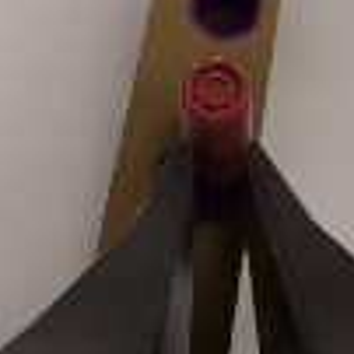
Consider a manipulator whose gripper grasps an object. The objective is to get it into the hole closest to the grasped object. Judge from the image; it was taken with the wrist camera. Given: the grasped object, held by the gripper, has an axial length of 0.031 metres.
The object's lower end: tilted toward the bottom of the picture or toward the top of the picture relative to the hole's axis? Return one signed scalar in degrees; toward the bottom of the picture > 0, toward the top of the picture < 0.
8
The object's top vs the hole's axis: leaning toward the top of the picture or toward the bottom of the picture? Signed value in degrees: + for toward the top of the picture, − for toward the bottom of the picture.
8
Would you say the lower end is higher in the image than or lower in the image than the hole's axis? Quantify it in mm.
Higher, 5 mm
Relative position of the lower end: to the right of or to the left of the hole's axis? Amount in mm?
Right, 5 mm
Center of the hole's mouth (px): (193, 183)
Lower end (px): (217, 154)
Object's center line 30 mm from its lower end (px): (215, 89)
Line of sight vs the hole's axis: 10 deg
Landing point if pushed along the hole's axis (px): (217, 155)
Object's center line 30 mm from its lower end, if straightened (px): (218, 113)
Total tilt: 8 deg
